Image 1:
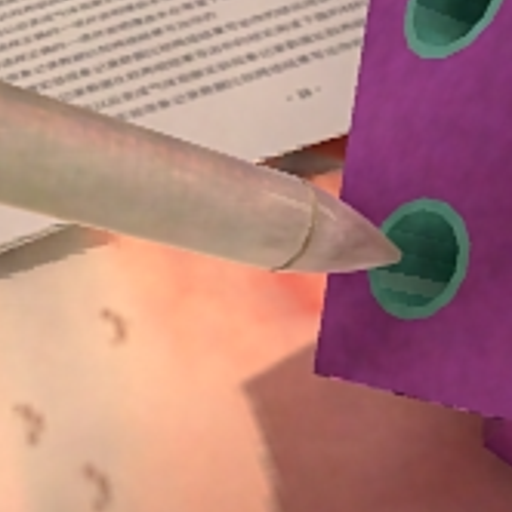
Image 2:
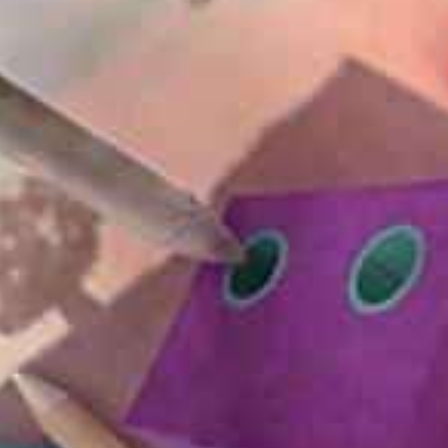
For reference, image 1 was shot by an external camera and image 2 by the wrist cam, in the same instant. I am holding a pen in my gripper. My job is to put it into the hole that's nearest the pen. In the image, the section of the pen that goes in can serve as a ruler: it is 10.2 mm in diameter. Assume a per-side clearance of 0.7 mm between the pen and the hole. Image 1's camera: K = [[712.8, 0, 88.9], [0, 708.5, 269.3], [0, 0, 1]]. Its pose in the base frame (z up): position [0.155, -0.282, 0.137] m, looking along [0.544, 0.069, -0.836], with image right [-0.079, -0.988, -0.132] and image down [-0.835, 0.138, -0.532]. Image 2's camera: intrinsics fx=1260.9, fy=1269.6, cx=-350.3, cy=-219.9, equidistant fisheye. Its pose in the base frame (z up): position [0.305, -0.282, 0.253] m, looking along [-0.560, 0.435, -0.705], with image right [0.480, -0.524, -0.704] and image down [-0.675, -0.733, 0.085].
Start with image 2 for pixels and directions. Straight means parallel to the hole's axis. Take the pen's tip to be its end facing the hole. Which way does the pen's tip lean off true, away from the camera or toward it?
Away

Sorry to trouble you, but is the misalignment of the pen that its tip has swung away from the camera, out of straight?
Yes

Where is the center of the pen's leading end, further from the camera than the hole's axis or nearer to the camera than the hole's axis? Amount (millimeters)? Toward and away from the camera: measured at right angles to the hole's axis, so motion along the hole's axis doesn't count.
further, 0.2 mm

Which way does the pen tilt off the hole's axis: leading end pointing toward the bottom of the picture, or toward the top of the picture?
up

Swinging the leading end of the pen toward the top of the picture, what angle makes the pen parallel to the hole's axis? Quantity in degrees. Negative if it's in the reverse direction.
-3.2
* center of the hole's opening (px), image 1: [414, 258]
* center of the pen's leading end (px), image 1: [396, 256]
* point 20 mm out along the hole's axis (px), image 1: [274, 227]
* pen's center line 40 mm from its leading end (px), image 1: [91, 169]
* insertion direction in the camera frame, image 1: [0.91, 0.16, 0.38]
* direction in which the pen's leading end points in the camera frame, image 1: [0.88, 0.19, 0.44]
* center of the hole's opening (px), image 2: [254, 267]
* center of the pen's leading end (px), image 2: [243, 260]
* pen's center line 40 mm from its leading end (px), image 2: [66, 155]
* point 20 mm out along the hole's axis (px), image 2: [173, 211]
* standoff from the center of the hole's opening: 2.6 mm
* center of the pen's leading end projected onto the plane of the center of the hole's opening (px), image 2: [254, 267]
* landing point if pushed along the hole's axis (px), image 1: [413, 260]
